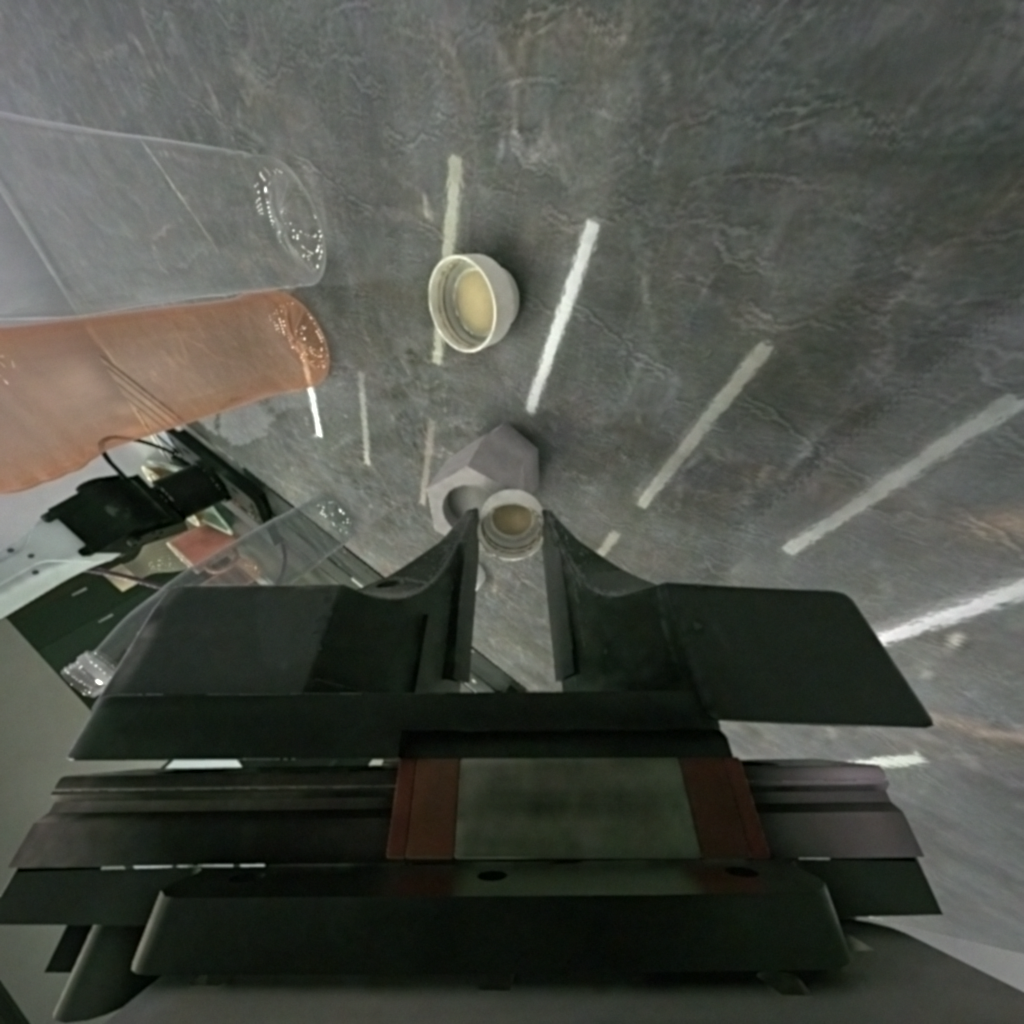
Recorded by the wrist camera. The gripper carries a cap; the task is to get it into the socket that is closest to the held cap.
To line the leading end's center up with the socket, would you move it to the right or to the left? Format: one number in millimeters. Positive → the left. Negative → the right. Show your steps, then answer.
Leading end at (512, 516), socket at (472, 512)
Gap along the axis ≈ 3.4 mm
Pushed straight in, it lands at (513, 512)
Its miss has a component of 38.2 px to the right
Scale that way ≈ 2.08 px/mm
Offset = 38.2 / 2.08 = 18.4 mm
Answer: 18.4

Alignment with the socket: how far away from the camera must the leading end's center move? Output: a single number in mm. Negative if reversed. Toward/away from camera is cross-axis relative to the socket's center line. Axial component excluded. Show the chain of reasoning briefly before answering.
Leading end at (512, 516), socket at (472, 512)
Gap along the axis ≈ 3.4 mm
Pushed straight in, it lands at (513, 512)
Its miss has a component of 12.2 px nearer to the camera
Scale that way ≈ 1.71 px/mm
Offset = 12.2 / 1.71 = 7.1 mm
Answer: 7.1

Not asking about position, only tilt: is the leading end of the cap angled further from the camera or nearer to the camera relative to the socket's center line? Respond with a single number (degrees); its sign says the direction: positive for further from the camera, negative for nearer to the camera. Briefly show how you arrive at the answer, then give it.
Leading end at (512, 516)
10 mm back along its center line: (511, 527)
If it were straight, that would be at (509, 529)
The difference has a component of 2.0 px nearer to the camera
At about 1.83 px/mm, that's 2.0 / 1.83 = 1.1 mm
Its rear end leans asin(1.1 / 10) = 6° that way, so its leading end points further from the camera
Answer: 6
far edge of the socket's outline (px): (466, 535)
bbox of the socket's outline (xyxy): [442, 484, 503, 537]
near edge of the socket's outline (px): (480, 486)
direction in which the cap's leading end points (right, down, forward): [0.01, -0.48, 0.88]
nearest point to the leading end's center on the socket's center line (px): (471, 516)
